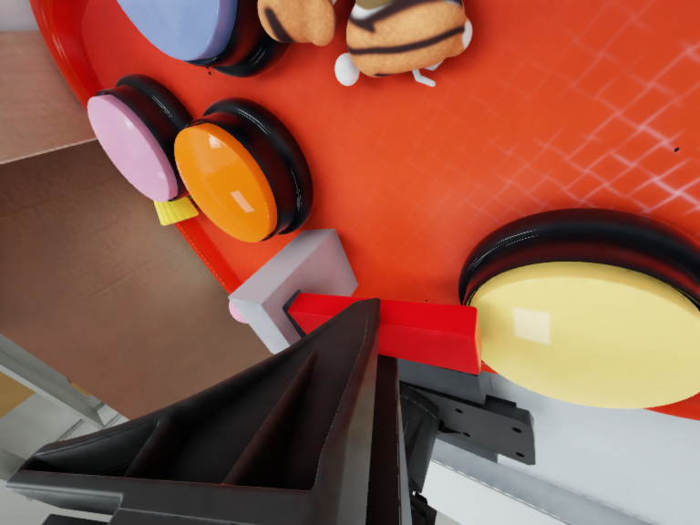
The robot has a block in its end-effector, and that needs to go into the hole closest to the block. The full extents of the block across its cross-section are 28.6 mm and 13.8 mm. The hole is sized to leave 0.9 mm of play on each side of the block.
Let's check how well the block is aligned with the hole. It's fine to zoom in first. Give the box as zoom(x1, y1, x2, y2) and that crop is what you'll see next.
zoom(190, 190, 490, 490)
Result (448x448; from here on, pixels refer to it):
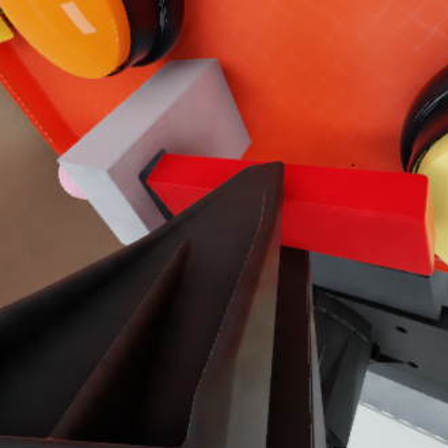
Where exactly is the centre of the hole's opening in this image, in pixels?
[167, 189]
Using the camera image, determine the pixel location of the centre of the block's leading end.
[172, 189]
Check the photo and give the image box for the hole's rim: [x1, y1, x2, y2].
[136, 146, 193, 229]
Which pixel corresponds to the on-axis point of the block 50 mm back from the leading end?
[290, 206]
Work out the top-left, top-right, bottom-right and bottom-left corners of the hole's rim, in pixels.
[163, 146], [193, 200], [172, 229], [136, 176]
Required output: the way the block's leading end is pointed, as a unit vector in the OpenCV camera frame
[-0.85, 0.00, 0.53]
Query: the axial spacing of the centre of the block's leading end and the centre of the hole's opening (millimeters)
1.6 mm
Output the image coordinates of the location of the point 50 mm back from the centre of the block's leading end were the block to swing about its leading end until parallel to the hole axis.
[286, 215]
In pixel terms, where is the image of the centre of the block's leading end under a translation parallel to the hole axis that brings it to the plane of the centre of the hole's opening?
[169, 188]
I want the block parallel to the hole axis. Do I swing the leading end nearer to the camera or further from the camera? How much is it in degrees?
further, 2°
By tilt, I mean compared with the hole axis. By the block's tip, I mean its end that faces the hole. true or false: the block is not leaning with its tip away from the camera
true
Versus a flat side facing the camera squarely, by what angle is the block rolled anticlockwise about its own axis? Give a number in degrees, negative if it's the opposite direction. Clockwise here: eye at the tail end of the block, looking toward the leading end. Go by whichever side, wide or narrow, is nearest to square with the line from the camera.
-31
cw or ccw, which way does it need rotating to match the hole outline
cw
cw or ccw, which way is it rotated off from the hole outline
ccw
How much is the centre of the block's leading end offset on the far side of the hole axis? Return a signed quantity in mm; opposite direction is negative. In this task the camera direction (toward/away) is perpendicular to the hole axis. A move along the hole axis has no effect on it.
0.7
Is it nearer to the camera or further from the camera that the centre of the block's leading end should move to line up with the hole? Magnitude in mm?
nearer, 0.7 mm
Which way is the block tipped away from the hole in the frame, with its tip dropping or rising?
dropping
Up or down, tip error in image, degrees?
Down 3°
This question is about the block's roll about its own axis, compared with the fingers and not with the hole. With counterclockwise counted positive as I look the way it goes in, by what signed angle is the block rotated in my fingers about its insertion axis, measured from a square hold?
7°
